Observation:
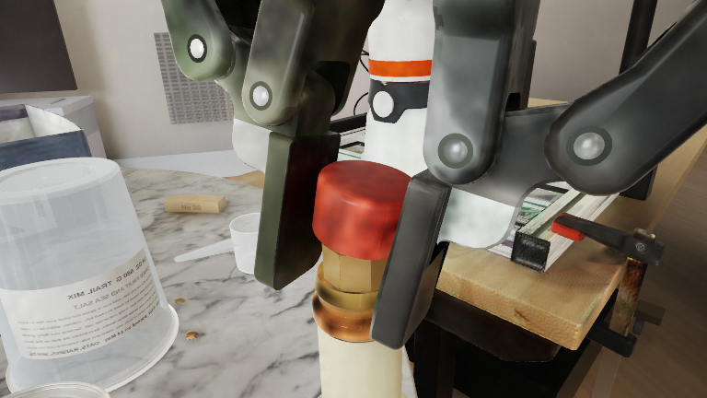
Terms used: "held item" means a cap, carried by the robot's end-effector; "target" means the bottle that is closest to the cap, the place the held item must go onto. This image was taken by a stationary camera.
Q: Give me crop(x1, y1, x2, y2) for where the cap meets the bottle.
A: crop(270, 160, 440, 330)
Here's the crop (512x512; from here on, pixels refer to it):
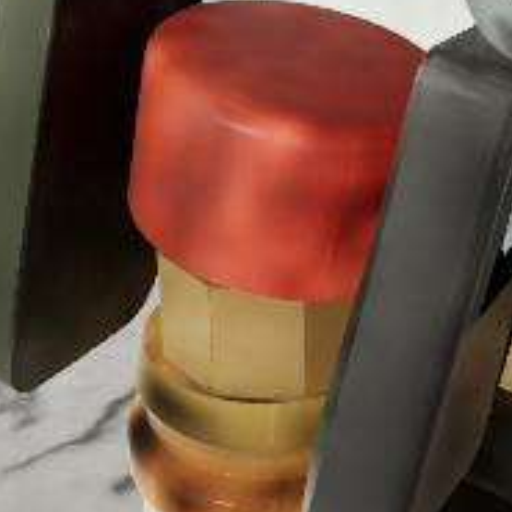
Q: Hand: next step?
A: Tilt the cap's upper end 11.0° left and 4.2° away from the camera, pivoting on its bottom. Shift the cap 5.0 mm away from the camera. Then guide it straight on.
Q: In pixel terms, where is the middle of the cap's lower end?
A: (276, 212)
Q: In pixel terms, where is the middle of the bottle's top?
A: (270, 235)
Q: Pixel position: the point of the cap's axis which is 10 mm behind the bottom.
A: (299, 102)
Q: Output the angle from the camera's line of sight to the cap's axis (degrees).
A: 59.7°
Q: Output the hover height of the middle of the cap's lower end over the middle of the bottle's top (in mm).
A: 4.7 mm
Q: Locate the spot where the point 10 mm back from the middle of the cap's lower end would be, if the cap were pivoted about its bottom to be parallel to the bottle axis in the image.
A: (274, 97)
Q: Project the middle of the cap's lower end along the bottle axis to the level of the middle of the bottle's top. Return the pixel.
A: (277, 264)
